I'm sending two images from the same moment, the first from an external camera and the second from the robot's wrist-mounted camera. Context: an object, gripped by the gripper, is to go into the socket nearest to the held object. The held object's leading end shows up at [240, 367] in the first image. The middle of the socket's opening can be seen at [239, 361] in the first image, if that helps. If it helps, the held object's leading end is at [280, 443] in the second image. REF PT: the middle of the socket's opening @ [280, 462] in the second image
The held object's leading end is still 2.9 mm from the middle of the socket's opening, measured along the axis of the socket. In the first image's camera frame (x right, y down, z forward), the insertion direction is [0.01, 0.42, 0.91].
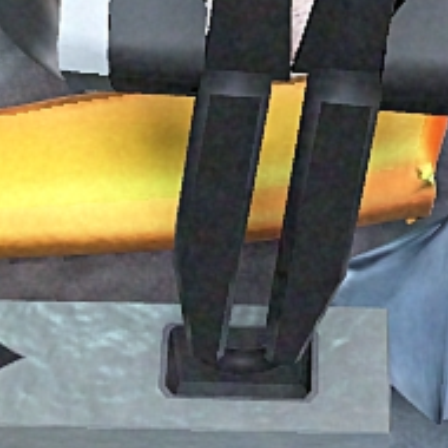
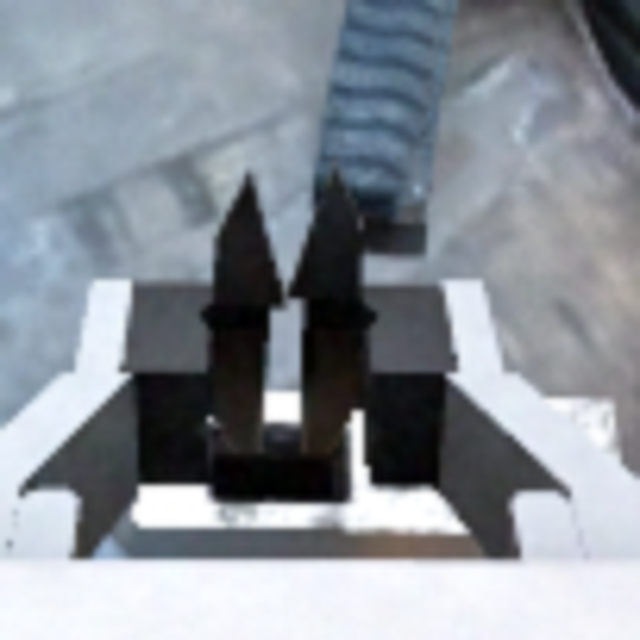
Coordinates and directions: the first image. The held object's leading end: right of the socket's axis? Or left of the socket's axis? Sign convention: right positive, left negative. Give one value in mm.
0.1

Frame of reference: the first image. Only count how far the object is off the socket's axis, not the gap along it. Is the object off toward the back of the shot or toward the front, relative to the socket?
Toward the front

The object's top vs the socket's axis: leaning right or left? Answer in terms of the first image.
right

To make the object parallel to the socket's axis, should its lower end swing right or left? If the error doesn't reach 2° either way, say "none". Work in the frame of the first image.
right

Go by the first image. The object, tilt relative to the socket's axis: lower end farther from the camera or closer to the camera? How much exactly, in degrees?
0.1° closer
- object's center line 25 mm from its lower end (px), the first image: [254, 286]
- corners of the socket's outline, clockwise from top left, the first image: [168, 325], [312, 328], [312, 399], [164, 395]
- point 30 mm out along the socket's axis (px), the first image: [237, 264]
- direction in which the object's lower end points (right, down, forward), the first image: [-0.07, 0.42, 0.90]
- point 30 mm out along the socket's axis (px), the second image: [299, 411]
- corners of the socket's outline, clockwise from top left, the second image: [211, 422], [347, 425], [350, 502], [210, 500]
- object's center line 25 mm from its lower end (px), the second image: [282, 400]
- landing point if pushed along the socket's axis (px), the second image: [278, 447]
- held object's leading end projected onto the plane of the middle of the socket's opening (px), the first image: [240, 375]
